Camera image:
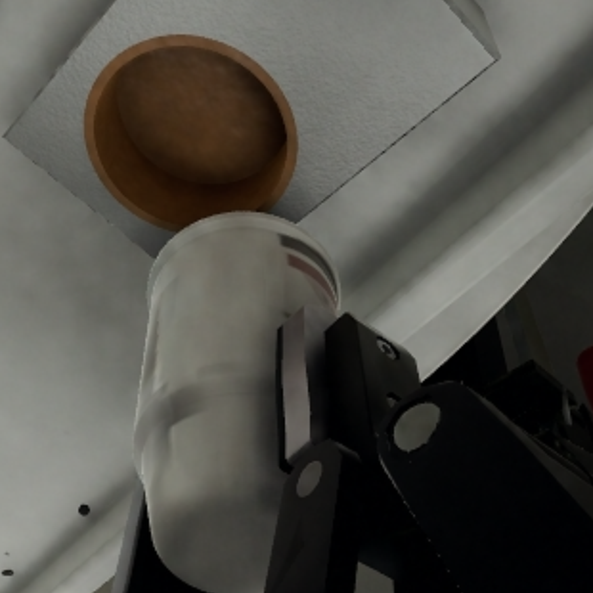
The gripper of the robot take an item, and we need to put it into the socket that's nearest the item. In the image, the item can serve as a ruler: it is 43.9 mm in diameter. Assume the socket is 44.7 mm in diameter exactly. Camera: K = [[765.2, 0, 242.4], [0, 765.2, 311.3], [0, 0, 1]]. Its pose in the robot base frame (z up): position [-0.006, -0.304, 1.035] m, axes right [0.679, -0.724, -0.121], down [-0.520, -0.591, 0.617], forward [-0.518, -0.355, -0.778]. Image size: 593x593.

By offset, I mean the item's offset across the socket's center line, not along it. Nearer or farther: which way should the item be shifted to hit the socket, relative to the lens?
Nearer

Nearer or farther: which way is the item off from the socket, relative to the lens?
Farther

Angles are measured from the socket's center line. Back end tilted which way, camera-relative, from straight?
Toward the camera.

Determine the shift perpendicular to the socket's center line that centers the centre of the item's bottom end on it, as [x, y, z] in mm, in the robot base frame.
[9.9, 29.6, 0.0]
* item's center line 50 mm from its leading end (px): (243, 453)

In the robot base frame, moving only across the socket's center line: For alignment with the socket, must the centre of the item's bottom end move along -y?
no

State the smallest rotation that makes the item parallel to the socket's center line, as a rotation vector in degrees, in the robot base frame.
[-3, -7, 0]

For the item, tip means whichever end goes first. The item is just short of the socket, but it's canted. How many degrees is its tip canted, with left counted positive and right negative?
+5.8°
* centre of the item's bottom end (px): (244, 294)
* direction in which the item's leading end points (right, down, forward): [0.00, -0.58, 0.81]
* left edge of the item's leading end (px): (149, 273)
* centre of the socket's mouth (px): (189, 143)

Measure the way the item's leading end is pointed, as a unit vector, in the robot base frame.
[-0.12, 0.05, -0.99]
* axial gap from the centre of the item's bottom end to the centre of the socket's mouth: 19.1 mm
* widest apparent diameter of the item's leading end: 191 px
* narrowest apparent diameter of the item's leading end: 158 px

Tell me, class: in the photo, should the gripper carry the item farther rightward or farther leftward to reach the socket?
It should carry it farther leftward.

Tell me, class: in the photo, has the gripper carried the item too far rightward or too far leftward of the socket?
It has carried it too far rightward.
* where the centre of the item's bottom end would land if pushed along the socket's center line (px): (253, 248)
